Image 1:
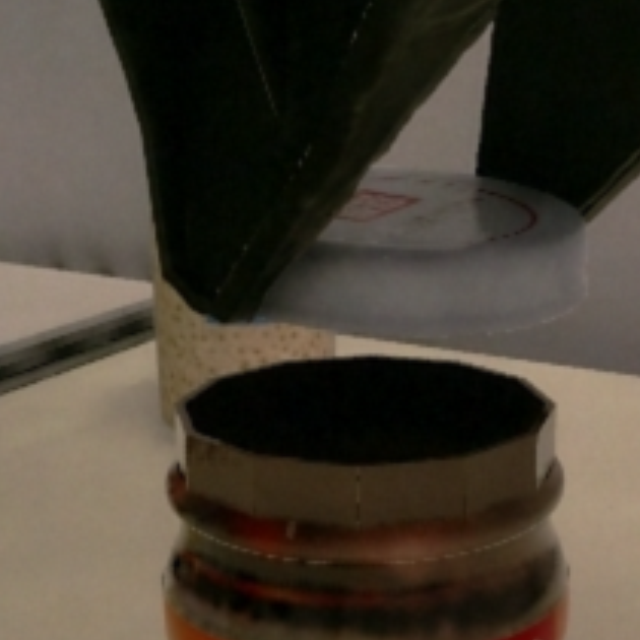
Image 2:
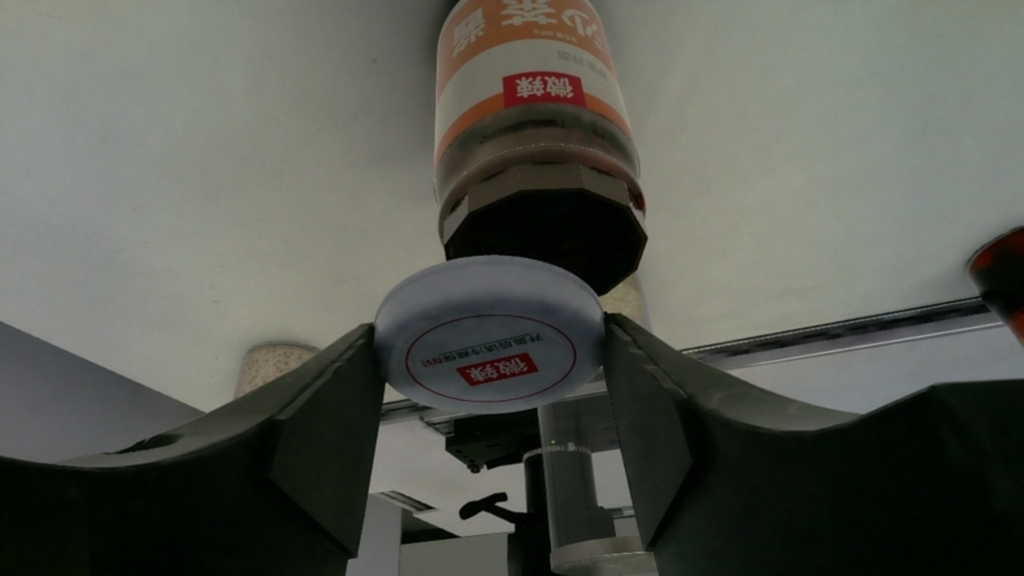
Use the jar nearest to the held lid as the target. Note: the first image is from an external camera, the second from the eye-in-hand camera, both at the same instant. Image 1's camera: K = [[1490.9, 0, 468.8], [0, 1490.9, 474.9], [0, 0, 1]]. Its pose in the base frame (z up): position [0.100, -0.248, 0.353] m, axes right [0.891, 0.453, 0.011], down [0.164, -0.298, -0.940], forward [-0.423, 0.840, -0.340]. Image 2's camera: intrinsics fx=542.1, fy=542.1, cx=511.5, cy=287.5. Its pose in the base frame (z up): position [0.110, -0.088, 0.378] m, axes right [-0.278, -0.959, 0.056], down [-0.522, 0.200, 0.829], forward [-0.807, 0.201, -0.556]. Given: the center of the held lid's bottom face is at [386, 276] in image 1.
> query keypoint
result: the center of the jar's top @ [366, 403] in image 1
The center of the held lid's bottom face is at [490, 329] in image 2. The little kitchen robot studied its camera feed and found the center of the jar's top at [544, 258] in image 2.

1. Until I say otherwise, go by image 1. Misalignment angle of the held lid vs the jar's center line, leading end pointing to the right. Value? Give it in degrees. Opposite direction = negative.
-3

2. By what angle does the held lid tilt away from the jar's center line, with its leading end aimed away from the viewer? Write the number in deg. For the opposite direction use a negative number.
+3

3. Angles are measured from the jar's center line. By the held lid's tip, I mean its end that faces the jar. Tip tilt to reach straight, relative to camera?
3° toward the camera.

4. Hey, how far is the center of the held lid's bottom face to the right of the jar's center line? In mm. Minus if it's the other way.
+3.3

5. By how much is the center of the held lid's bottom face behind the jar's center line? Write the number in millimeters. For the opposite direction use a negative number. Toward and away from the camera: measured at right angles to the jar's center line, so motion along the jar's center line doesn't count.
+19.7

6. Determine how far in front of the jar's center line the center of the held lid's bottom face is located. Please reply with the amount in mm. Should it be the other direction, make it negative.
-19.7
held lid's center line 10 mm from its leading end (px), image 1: [389, 213]
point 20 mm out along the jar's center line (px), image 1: [364, 268]
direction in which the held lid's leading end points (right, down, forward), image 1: [-0.07, 0.92, 0.38]
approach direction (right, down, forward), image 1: [-0.01, 0.94, 0.34]
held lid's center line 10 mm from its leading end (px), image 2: [491, 360]
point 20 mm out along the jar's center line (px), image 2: [552, 321]
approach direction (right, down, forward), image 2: [-0.06, -0.83, 0.56]
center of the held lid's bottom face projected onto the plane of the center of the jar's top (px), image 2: [488, 286]
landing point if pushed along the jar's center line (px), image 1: [387, 366]

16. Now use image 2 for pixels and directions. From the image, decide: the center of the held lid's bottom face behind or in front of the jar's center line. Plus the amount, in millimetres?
11.2 mm behind
